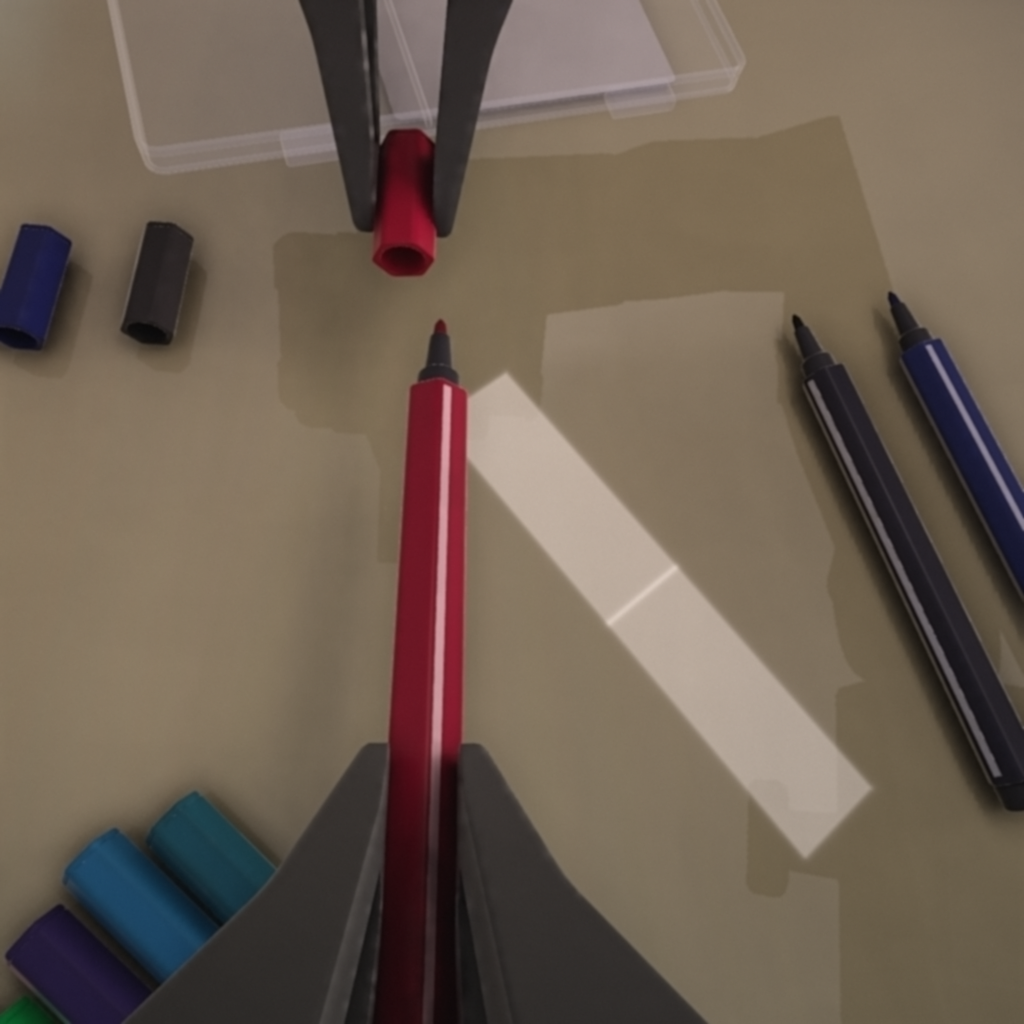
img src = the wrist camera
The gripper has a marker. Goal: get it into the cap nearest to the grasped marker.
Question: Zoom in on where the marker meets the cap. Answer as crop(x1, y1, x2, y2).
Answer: crop(320, 220, 630, 530)
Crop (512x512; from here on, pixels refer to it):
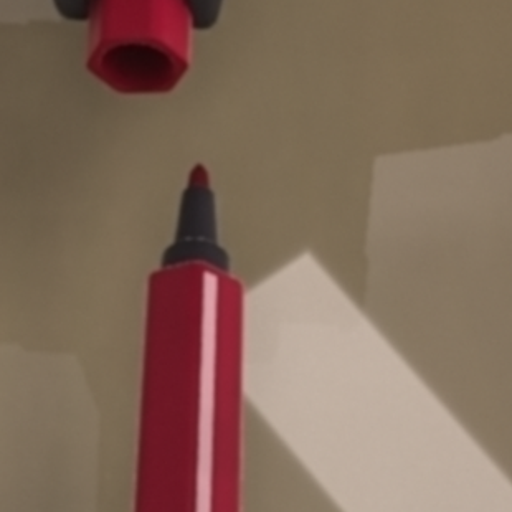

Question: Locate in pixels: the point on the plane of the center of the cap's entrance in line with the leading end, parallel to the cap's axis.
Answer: (202, 73)

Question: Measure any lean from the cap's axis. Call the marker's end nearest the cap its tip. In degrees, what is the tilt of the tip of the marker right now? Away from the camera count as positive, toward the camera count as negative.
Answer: +10°

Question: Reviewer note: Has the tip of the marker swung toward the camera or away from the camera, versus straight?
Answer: The tip has swung 10° away from the camera.

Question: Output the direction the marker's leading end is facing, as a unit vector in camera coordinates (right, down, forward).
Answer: [-0.02, -0.87, 0.49]

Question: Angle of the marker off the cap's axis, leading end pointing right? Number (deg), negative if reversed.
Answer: 1

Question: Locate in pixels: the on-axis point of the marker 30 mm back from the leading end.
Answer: (191, 394)

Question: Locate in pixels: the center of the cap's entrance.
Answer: (137, 67)

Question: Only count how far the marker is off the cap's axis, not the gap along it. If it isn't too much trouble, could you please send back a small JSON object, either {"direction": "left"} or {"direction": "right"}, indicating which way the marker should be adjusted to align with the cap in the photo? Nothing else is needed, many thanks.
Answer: {"direction": "left"}

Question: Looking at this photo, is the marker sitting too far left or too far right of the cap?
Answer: It's sitting too far right.

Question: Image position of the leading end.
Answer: (199, 163)

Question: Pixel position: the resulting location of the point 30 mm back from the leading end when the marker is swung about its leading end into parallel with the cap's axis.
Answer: (192, 418)
